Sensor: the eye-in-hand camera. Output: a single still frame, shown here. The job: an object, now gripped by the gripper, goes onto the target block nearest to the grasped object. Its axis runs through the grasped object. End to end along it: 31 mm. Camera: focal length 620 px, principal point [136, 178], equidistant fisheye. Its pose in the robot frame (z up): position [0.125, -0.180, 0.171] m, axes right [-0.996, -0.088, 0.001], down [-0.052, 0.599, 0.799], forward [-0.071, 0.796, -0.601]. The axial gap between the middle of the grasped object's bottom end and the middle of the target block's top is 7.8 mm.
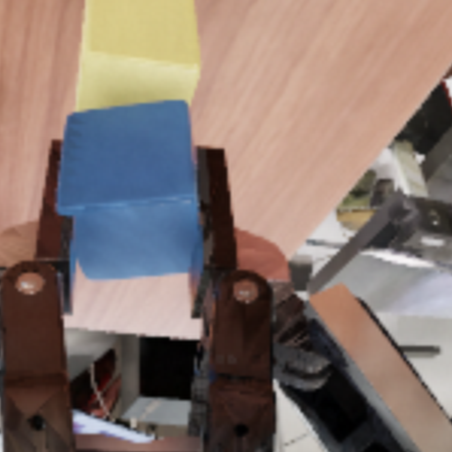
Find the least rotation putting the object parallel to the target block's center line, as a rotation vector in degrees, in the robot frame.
[-3, 0, 0]

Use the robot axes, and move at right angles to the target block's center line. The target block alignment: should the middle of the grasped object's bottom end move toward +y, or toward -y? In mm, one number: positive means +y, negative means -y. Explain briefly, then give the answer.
Move to the right ≈ -0.3 mm, along [-1.00, -0.09, 0.00]
Move further from the camera ≈ -7.3 mm, along [-0.09, 1.00, 0.00]
y: -0.3 × -0.09 + -7.3 × 1.0 = -7.3 mm
=> -7.3

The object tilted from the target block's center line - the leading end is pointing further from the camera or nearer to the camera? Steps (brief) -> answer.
If it were straight, the object would be seen about 50° from end-on
It's seen about 47° from end-on
Its rear end leans 50 - 47 = 3° nearer to the camera, so its leading end points further from the camera
=> further

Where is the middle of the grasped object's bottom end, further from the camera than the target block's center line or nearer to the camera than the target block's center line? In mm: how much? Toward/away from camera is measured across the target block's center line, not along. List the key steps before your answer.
Leading end at [135, 145], target block at [134, 103]
Gap along the axis ≈ 7.8 mm
Pushed straight on, it lands at [135, 122]
Its miss has a component of 19.1 px further from the camera
Scale that way ≈ 2.62 px/mm
Offset = 19.1 / 2.62 = 7.3 mm
=> further, 7.3 mm

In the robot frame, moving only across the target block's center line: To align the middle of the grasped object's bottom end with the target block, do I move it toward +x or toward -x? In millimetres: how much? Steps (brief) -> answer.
Move to the right ≈ -0.3 mm, along [-1.00, -0.09, 0.00]
Move further from the camera ≈ -7.3 mm, along [-0.09, 1.00, 0.00]
x: -0.3 × -1.0 + -7.3 × -0.09 = 1.0 mm
=> +x, 1.0 mm

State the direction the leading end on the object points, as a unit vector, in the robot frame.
[-0.01, 0.06, -1.00]

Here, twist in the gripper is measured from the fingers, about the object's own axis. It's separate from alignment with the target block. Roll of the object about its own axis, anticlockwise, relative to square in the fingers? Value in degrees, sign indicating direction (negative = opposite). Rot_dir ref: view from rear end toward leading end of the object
13

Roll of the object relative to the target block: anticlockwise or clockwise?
anticlockwise

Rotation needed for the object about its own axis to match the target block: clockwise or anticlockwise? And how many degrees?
clockwise, 19 degrees

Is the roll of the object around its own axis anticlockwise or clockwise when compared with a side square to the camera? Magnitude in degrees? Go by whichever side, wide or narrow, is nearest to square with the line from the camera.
anticlockwise, 9 degrees
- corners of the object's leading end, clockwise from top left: [64, 110], [187, 95], [199, 177], [91, 188]
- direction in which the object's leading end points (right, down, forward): [0.00, -0.76, 0.65]
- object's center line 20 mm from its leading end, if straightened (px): [135, 210]
